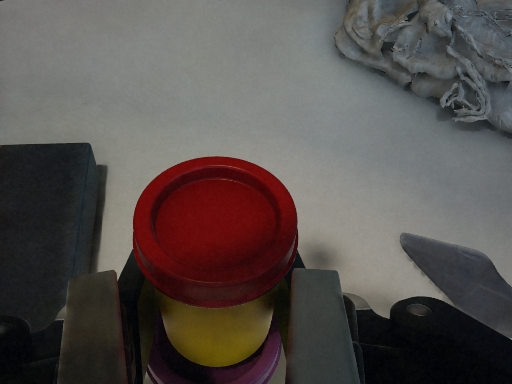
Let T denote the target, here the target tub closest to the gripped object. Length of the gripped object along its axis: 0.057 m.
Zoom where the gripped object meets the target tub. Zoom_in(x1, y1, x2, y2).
zoom_in(100, 124, 360, 384)
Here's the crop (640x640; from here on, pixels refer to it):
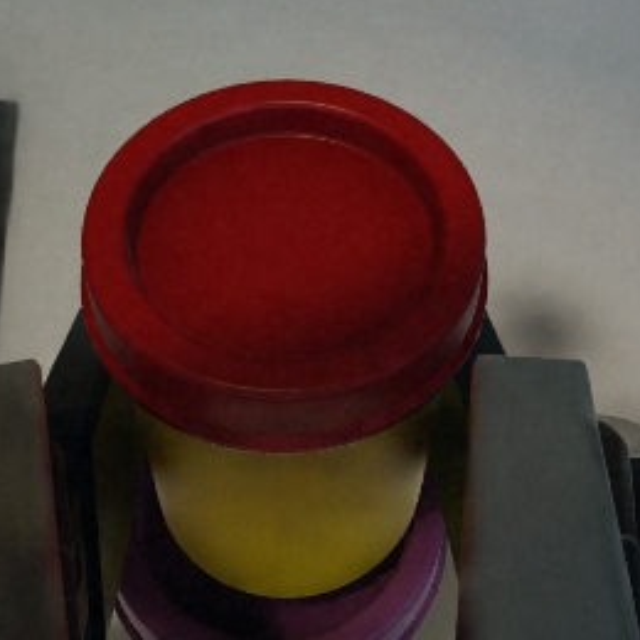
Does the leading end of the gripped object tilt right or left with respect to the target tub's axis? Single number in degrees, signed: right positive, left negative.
0
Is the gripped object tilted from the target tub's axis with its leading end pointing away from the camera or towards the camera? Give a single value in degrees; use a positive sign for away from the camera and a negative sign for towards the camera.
1
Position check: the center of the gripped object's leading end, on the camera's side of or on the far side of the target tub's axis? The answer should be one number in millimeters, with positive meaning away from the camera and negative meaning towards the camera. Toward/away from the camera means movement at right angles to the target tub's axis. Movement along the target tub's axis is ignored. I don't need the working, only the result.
3.2
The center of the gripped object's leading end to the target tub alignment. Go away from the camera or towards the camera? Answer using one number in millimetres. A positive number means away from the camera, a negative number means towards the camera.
-3.2
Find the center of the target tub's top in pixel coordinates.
(275, 500)
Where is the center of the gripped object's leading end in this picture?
(290, 473)
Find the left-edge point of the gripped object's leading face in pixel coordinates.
(158, 480)
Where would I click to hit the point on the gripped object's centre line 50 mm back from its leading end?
(286, 259)
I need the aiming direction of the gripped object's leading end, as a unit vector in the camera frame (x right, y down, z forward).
[-0.05, 0.65, 0.76]
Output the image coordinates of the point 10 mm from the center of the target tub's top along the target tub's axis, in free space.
(273, 465)
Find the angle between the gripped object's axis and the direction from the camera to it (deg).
27 deg
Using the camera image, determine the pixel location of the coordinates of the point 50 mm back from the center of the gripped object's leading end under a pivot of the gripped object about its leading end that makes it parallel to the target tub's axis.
(285, 252)
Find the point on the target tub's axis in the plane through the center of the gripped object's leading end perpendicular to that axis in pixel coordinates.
(275, 495)
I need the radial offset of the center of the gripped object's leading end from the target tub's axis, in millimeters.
3.9 mm
